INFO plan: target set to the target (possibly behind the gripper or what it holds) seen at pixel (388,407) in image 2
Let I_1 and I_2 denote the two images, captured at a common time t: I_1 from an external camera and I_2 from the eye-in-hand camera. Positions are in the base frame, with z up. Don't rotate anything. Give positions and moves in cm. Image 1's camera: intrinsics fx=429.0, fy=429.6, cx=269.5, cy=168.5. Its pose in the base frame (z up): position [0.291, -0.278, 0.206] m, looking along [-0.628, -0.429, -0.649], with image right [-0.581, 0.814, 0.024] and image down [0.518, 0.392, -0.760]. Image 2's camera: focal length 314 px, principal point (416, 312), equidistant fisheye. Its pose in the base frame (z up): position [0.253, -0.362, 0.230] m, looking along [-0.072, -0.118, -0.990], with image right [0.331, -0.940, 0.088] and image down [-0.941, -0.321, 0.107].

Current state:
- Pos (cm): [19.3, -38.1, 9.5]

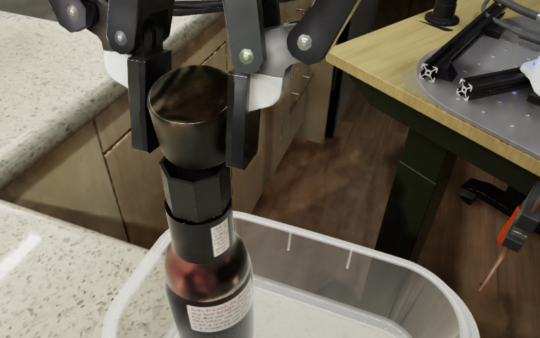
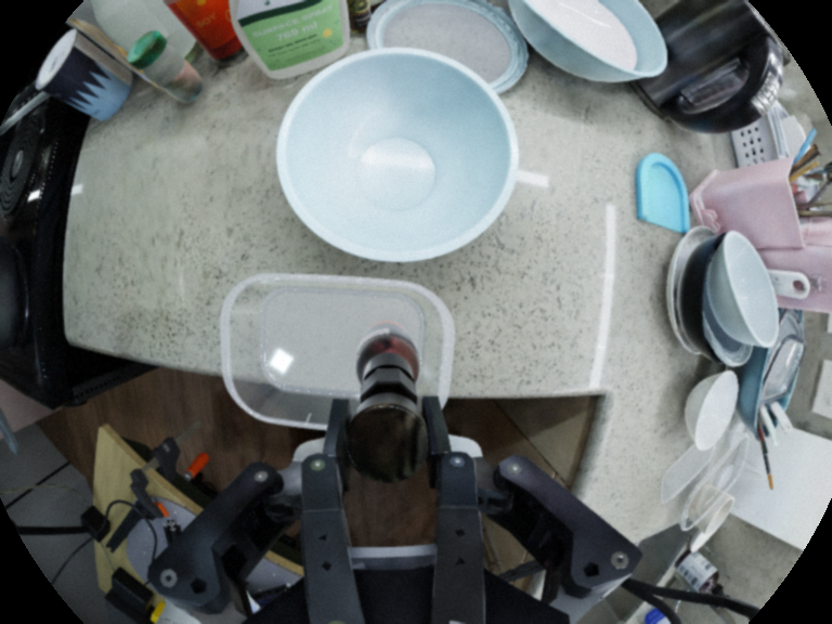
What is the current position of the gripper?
[19.3, -38.1, 9.5]
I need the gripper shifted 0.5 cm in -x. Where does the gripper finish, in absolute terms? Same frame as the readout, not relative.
[18.8, -38.1, 9.5]
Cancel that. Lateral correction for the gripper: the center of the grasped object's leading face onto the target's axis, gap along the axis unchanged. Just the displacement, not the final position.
[0.7, 0.2, 0.0]
